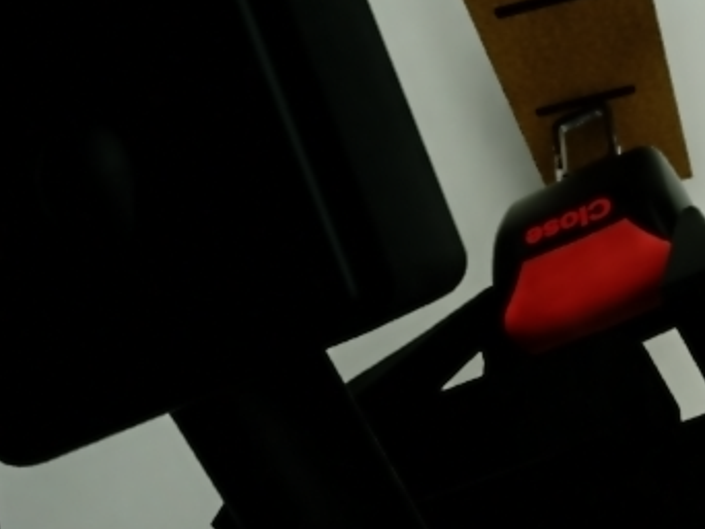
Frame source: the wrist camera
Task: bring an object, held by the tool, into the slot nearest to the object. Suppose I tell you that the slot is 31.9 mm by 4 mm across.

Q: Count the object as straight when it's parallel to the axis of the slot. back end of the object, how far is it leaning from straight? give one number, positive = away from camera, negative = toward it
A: -12°
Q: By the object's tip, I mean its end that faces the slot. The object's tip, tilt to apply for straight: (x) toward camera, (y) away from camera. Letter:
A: x
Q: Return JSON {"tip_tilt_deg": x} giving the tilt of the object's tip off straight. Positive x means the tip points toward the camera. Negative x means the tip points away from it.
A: {"tip_tilt_deg": -12}
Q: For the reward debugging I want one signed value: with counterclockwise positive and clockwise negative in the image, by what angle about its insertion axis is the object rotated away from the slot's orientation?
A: 12°
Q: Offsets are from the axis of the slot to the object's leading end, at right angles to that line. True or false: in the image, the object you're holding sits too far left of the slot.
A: True
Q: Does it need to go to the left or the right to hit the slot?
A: right
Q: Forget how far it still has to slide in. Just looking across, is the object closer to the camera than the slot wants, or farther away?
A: farther away
